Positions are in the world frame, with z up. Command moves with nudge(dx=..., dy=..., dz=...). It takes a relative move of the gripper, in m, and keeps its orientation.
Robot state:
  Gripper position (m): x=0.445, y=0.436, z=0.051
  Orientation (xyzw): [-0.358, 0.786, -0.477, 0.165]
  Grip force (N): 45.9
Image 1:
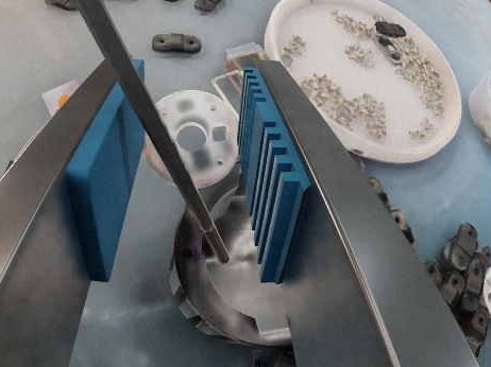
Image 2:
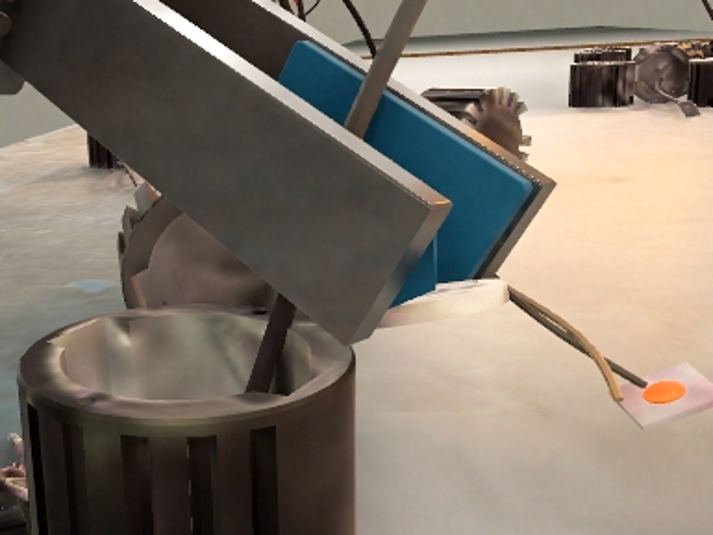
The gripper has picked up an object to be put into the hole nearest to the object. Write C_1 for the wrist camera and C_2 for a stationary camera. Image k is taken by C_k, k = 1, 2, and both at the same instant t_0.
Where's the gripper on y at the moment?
0.436
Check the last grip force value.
45.9 N
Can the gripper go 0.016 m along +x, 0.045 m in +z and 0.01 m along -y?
nudge(dx=0.016, dy=-0.010, dz=0.045)
